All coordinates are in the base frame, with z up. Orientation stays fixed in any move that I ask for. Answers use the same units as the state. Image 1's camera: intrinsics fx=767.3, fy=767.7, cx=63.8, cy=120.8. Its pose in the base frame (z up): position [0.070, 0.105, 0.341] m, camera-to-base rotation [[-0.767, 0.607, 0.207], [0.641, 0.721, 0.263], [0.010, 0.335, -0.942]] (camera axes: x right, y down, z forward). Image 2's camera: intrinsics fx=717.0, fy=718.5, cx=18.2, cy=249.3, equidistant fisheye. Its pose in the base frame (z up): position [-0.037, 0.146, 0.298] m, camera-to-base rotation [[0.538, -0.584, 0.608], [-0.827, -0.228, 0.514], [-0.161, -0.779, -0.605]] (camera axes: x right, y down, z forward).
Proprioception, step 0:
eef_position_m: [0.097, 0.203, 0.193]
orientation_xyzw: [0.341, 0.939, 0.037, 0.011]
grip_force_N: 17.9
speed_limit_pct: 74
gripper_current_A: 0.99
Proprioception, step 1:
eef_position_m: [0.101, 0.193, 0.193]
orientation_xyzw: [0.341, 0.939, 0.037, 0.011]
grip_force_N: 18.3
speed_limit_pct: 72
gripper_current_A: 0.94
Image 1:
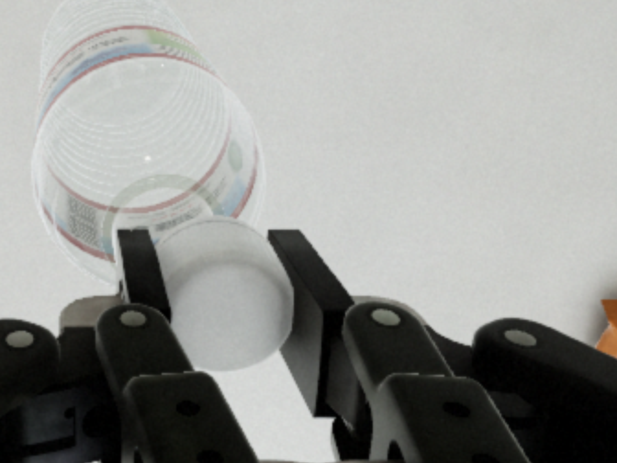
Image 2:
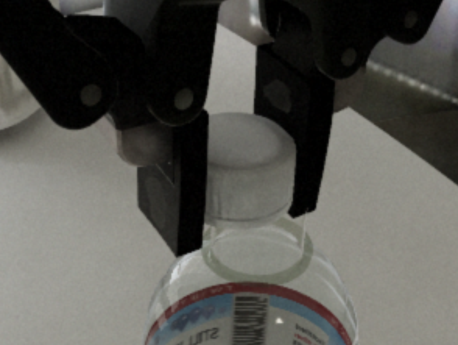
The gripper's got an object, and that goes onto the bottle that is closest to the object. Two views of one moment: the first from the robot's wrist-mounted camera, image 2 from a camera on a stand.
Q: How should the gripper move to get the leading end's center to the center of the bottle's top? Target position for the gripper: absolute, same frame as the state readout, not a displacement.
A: [0.107, 0.188, 0.174]
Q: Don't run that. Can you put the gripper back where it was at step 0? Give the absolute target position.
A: [0.097, 0.203, 0.193]
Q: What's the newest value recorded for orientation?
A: [0.341, 0.939, 0.037, 0.011]
